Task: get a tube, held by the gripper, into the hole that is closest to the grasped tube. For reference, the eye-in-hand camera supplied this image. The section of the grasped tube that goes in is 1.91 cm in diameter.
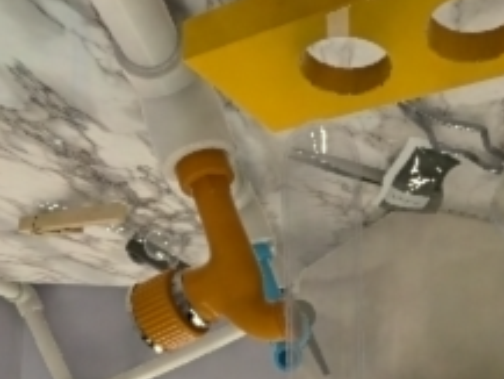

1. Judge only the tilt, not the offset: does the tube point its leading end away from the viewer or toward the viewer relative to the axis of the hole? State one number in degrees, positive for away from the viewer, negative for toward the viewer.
-5
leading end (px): (319, 122)
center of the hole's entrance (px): (345, 68)
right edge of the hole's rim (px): (391, 71)
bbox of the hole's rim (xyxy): [300, 37, 391, 94]
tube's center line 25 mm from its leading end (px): (322, 229)
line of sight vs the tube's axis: 68°
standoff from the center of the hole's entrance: 13.0 mm
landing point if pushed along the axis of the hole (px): (321, 68)
